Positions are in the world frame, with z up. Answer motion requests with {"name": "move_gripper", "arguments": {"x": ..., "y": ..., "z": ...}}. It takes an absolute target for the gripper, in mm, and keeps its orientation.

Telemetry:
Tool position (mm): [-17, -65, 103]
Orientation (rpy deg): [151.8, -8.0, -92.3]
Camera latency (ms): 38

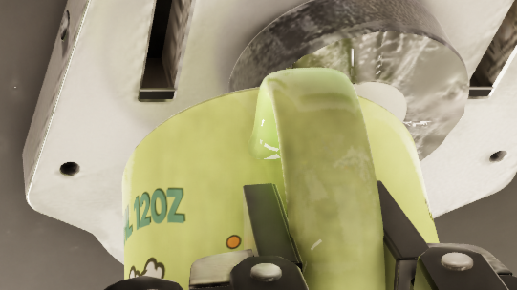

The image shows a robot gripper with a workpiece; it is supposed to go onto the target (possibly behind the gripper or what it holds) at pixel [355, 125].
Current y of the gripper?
-65
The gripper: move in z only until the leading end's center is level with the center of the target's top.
{"name": "move_gripper", "arguments": {"x": -17, "y": -65, "z": 92}}
